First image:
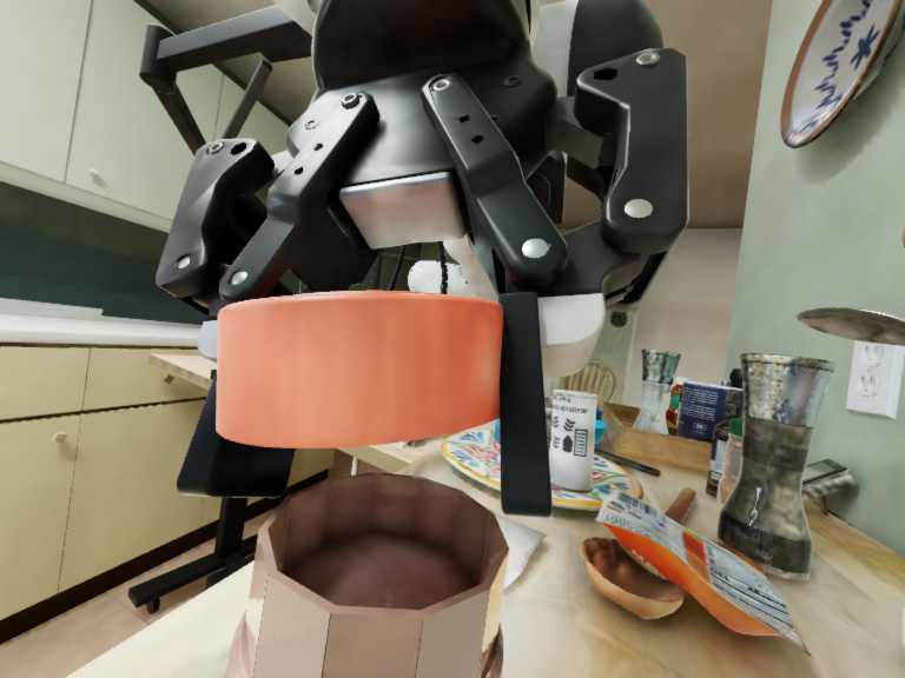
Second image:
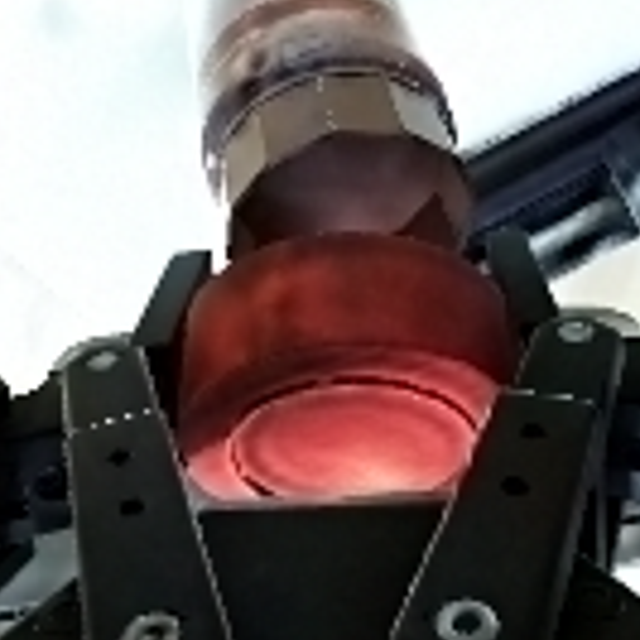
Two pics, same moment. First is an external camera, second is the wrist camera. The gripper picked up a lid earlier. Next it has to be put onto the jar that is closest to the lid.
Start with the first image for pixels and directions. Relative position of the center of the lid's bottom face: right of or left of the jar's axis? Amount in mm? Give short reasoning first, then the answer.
Leading end at (378, 405), jar at (391, 520)
Gap along the axis ≈ 23.6 mm
Pushed straight on, it lands at (362, 518)
Its miss has a component of 29.2 px left
Scale that way ≈ 4.87 px/mm
Offset = 29.2 / 4.87 = 6.0 mm
Answer: Left, 6.0 mm
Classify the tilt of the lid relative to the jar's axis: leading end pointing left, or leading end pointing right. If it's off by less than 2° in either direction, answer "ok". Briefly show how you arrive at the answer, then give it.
Leading end at (378, 405)
20 mm back along its center line: (375, 310)
If it were straight, that would be at (391, 311)
The difference has a component of 16.8 px left
At about 4.89 px/mm, that's 16.8 / 4.89 = 3.4 mm
Its rear end leans asin(3.4 / 20) = 10° that way, so its leading end points right
Answer: Right
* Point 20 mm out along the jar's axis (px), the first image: (404, 426)
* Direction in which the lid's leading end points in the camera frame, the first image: [0.04, 1.00, -0.01]
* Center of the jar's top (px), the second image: (352, 228)
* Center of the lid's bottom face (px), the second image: (347, 340)
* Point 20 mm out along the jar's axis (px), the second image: (375, 310)
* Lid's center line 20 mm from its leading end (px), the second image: (351, 450)
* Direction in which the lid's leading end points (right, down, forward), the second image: [-0.01, -0.63, 0.78]
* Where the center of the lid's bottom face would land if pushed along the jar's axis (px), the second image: (323, 241)
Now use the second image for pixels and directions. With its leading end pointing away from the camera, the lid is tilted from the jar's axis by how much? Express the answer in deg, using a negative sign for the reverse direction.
-1
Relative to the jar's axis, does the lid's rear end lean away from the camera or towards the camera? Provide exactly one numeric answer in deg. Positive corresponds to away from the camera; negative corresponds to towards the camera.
1
